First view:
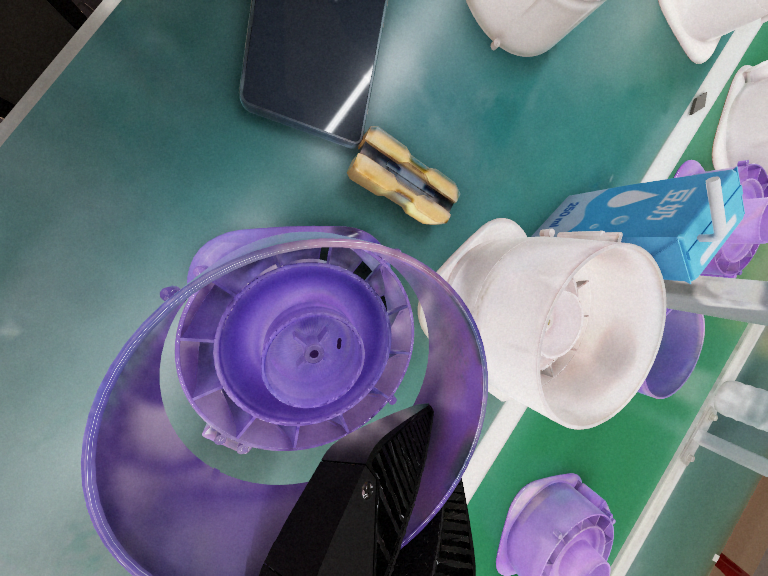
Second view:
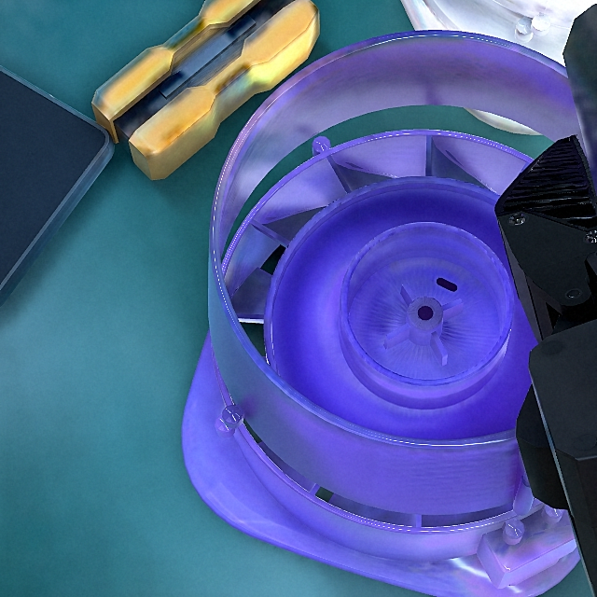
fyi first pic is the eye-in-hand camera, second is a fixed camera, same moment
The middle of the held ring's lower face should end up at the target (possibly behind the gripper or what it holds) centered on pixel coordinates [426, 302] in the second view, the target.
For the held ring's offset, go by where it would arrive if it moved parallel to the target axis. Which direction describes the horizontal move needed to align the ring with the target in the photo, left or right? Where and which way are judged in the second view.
Left
